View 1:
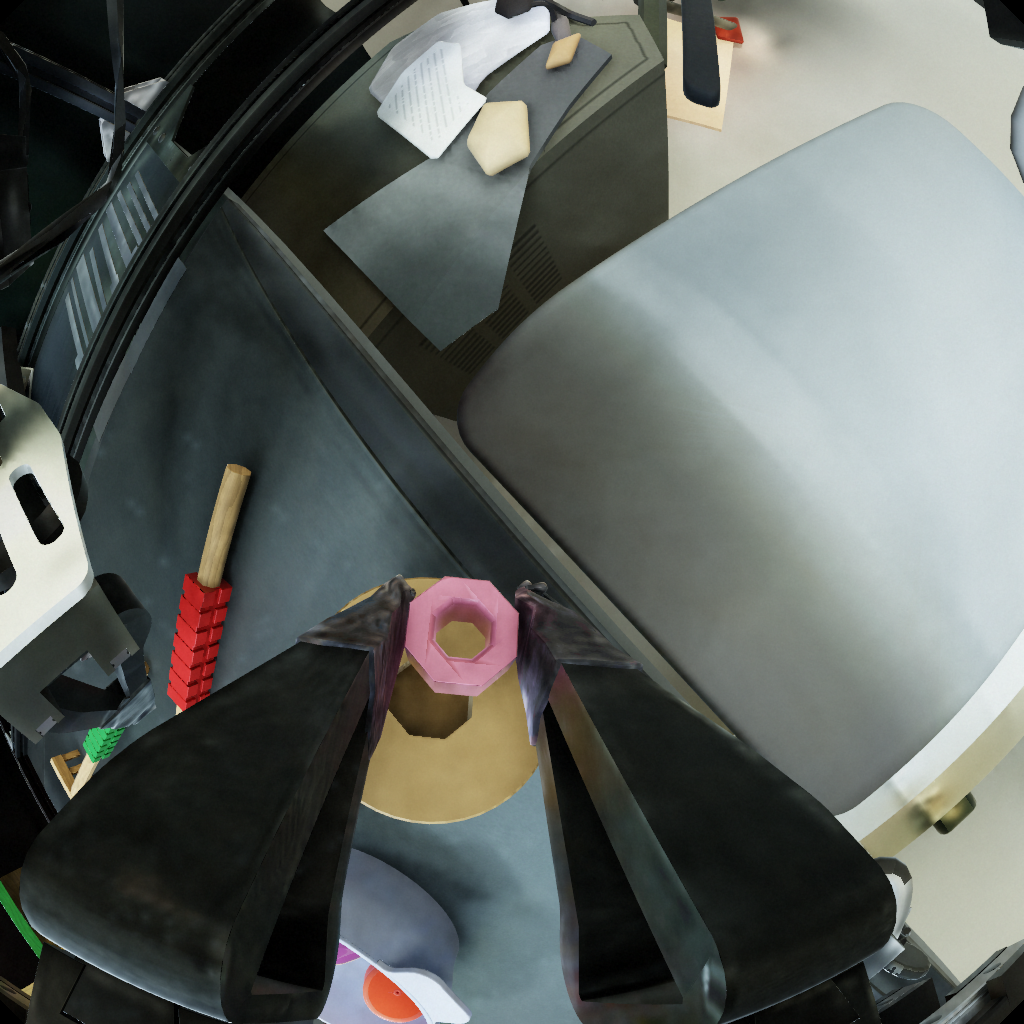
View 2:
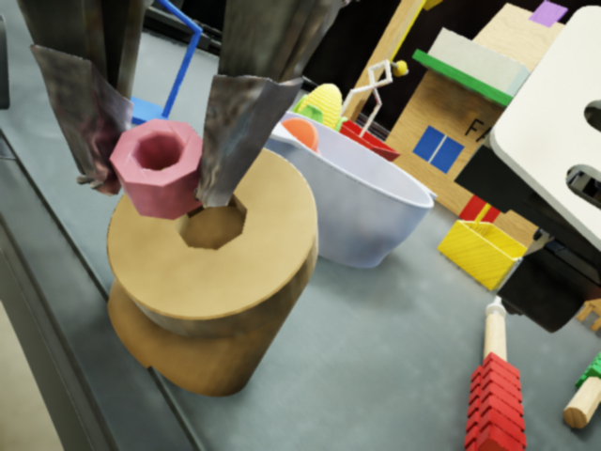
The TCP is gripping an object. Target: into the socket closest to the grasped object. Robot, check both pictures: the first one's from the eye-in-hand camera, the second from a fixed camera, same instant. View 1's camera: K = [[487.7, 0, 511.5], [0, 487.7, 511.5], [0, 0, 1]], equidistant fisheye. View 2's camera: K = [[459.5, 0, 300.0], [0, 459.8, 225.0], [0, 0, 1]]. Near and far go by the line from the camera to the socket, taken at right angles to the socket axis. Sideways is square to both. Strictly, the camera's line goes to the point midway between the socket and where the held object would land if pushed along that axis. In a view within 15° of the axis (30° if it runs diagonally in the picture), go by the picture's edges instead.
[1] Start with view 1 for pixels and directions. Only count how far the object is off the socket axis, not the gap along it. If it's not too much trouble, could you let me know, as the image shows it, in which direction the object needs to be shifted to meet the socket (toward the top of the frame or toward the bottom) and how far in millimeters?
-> Toward the bottom of the frame, 6.7 mm

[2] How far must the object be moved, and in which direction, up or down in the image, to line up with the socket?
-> 6.7 mm down

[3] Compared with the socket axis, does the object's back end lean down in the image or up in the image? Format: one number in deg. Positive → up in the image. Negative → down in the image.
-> -1
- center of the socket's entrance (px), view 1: (431, 695)
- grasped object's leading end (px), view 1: (459, 646)
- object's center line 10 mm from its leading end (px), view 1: (462, 633)
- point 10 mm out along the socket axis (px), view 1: (434, 689)
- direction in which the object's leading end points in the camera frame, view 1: [-0.14, 0.49, 0.86]
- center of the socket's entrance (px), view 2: (211, 218)
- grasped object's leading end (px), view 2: (169, 186)
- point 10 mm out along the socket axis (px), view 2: (203, 199)
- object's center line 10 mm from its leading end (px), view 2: (160, 159)
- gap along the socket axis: 24.5 mm
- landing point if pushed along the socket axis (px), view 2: (194, 237)
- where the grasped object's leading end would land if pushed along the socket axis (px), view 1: (446, 670)
